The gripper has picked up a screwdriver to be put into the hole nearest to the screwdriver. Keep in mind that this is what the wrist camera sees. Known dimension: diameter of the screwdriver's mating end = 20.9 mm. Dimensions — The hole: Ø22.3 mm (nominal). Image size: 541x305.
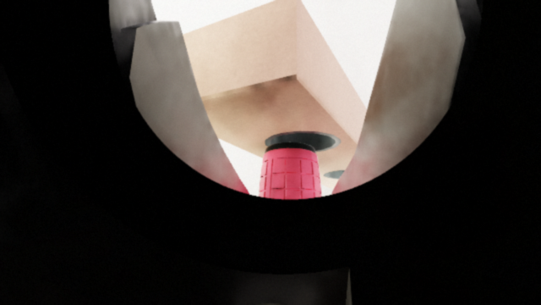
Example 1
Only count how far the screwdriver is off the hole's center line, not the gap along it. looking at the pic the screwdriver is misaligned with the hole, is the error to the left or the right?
to the left
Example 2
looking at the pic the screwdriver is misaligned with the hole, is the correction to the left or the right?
to the right
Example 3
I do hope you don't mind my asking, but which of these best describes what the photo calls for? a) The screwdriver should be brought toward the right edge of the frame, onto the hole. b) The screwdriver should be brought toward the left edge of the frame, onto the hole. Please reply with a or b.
a
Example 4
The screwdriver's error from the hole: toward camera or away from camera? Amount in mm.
Away from camera, 3.0 mm.
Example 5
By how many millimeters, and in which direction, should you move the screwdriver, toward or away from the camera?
3.0 mm toward the camera
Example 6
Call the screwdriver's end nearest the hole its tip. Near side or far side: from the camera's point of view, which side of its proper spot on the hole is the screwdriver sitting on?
Far side
